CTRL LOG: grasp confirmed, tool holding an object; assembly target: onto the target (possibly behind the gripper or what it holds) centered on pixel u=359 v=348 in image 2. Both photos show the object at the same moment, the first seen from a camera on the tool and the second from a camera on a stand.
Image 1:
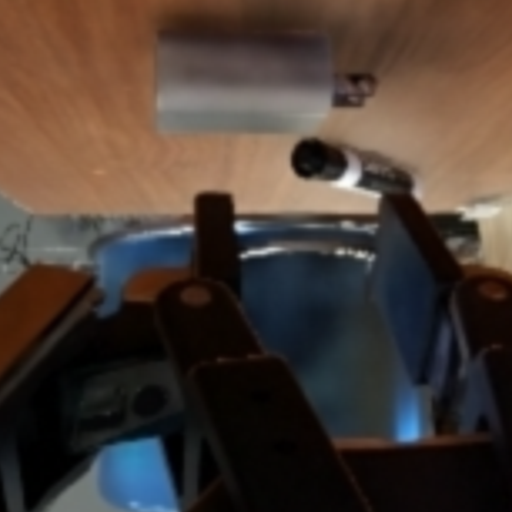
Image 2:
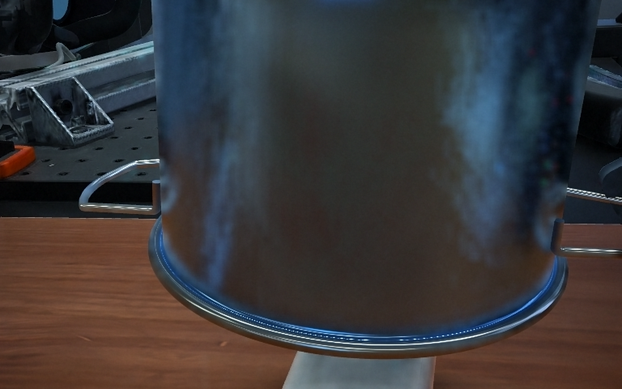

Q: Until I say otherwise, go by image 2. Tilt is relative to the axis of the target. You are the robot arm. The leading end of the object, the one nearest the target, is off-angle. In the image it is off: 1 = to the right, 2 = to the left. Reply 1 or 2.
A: 2
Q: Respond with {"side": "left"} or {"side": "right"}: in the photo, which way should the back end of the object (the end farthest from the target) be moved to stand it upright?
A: {"side": "left"}
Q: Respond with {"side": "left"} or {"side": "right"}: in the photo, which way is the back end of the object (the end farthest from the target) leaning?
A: {"side": "right"}
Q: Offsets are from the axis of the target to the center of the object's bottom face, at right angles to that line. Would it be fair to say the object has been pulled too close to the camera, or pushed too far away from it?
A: pulled
